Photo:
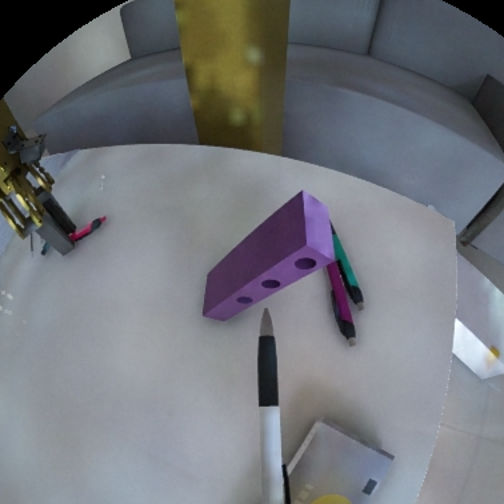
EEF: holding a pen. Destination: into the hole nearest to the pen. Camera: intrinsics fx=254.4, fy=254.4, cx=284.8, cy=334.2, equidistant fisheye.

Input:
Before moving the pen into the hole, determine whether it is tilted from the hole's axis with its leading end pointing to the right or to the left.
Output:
Left

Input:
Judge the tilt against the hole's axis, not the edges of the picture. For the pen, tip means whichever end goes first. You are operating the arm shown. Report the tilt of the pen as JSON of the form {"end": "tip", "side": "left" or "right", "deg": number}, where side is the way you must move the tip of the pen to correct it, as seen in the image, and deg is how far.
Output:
{"end": "tip", "side": "right", "deg": 2}
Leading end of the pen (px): (266, 308)
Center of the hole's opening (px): (270, 284)
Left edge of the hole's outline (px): (261, 284)
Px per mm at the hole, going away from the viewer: 0.8
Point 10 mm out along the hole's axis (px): (270, 298)
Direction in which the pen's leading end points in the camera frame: [-0.04, -0.95, 0.30]
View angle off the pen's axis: 67 degrees
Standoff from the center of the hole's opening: 18.6 mm
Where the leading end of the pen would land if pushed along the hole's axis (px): (266, 280)
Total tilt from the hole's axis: 2 degrees
